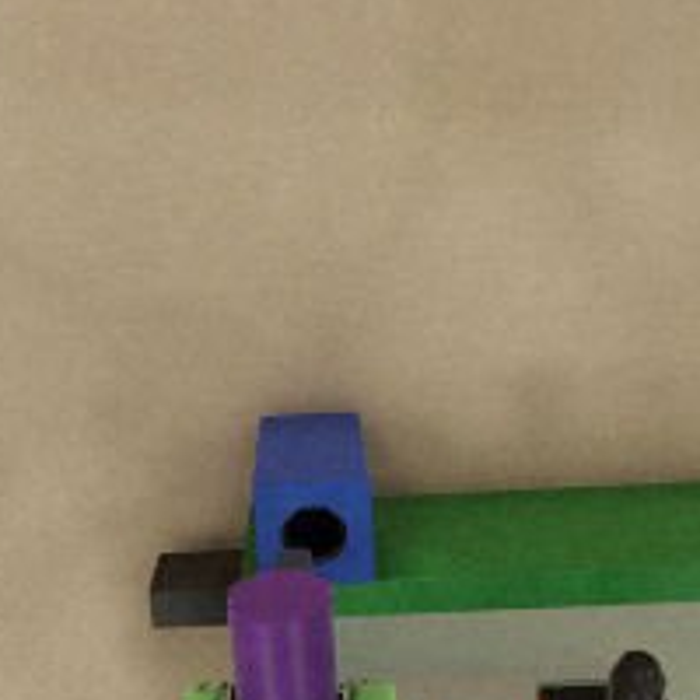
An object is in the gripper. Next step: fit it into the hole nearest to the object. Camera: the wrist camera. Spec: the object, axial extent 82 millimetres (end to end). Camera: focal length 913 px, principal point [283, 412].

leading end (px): [294, 560]
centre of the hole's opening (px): [314, 535]
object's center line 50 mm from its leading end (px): [293, 691]
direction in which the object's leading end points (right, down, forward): [0.01, -0.32, 0.95]
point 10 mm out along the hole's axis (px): [314, 555]
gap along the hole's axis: 7 mm
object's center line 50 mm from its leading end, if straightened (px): [292, 692]
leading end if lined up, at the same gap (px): [314, 550]
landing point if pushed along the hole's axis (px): [294, 545]
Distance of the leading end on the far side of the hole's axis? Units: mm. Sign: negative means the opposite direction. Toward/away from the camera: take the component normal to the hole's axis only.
3
